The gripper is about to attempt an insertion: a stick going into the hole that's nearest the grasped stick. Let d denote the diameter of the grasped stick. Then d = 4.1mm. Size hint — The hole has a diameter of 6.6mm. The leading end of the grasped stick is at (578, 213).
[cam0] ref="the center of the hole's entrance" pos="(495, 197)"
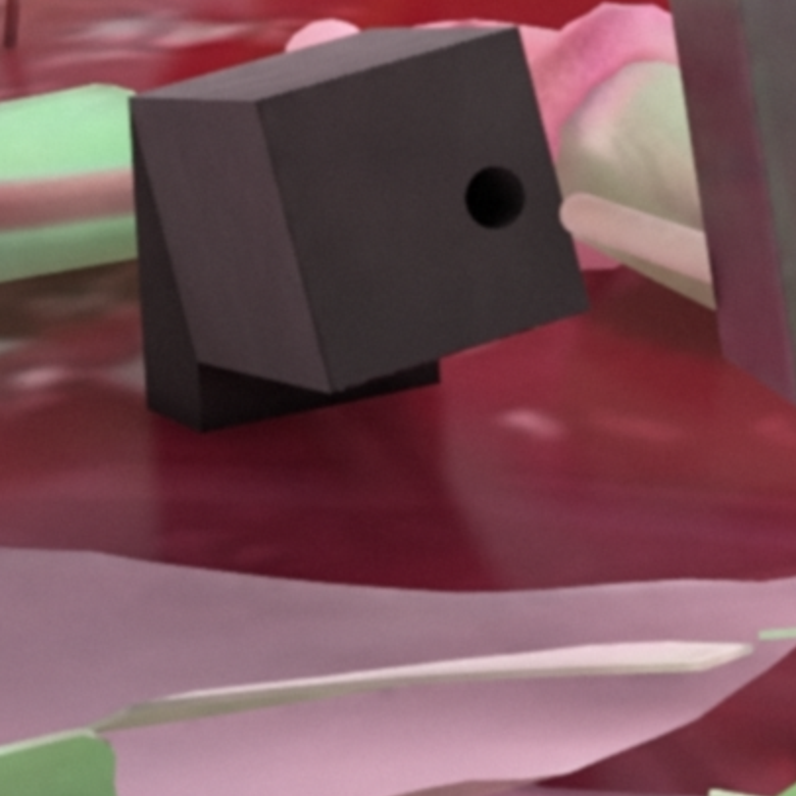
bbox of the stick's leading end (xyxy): [558, 192, 598, 233]
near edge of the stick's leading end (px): (559, 211)
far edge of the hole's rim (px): (524, 200)
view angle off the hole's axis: 20.0°
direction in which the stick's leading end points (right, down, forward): [-0.35, -0.05, 0.94]
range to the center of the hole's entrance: 44.3 cm
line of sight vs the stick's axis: 17.0°
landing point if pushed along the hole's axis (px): (510, 206)
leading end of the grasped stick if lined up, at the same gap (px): (563, 203)
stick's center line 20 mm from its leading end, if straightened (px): (652, 220)
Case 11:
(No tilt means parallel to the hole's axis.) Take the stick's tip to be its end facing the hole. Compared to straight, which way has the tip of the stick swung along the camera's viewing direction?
Away from the camera
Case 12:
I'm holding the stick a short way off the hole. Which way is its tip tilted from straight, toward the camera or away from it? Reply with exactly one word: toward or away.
away
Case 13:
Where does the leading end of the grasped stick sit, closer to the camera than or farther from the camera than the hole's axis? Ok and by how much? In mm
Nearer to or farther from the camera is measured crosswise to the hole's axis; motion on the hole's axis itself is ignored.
1.8 mm farther
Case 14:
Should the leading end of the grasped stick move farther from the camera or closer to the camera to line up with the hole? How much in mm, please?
1.8 mm closer
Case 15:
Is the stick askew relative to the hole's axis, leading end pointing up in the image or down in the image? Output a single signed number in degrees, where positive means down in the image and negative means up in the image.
-4.0
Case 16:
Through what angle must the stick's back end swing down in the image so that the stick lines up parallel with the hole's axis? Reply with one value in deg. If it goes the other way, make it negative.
-4.0
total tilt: 6.1°
